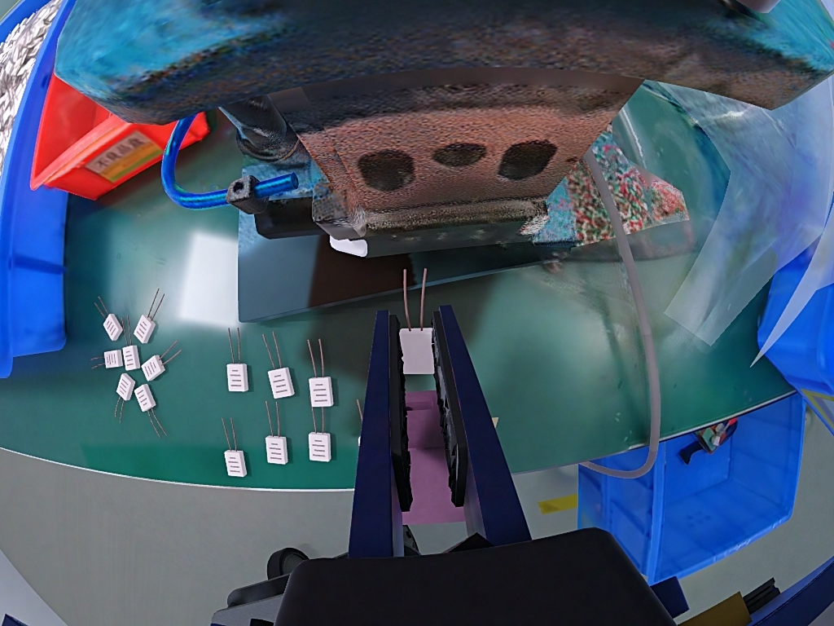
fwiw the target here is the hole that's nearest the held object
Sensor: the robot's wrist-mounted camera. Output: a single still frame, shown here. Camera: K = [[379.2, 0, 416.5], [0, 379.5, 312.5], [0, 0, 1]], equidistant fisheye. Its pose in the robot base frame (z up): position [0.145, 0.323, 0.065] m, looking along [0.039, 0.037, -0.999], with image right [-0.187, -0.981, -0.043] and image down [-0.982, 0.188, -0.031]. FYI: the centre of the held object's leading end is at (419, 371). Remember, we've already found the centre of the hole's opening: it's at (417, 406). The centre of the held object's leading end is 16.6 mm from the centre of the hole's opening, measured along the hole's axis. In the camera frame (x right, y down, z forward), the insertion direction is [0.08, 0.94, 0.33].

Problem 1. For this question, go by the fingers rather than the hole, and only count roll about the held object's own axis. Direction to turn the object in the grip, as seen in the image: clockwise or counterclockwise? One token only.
counterclockwise
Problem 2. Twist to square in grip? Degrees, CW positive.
-9.7°
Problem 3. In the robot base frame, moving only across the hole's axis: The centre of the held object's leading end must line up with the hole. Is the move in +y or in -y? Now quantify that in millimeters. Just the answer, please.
+y, 2 mm
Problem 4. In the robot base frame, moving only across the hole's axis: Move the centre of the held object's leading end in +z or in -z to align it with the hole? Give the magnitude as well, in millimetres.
-z, 4 mm
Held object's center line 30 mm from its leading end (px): (412, 283)
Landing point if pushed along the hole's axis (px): (423, 412)
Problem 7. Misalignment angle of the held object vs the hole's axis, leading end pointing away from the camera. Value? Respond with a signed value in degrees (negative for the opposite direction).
1.4
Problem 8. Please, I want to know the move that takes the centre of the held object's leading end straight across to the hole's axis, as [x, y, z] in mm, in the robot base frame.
[1.9, 1.8, -4.3]
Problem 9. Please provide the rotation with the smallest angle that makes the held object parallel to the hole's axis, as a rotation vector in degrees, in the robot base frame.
[0, 1, 1]
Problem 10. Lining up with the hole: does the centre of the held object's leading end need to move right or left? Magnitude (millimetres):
Left, 2 mm
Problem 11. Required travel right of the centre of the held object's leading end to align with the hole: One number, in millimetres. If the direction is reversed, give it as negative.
-2
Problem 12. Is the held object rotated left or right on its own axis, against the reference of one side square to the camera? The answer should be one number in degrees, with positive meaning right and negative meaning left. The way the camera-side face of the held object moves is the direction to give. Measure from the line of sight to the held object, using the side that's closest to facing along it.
-8.8
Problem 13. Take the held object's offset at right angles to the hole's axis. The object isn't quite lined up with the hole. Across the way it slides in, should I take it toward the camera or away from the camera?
away
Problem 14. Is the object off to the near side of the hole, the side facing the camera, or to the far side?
near
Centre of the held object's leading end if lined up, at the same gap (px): (413, 365)
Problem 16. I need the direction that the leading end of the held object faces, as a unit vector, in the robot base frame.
[-0.92, 0.12, -0.38]
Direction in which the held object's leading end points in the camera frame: [0.07, 0.93, 0.35]
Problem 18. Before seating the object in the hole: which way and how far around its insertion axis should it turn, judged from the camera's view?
counterclockwise 6.4°
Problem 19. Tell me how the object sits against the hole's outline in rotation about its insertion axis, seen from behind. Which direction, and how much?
Clockwise, 6.4 degrees
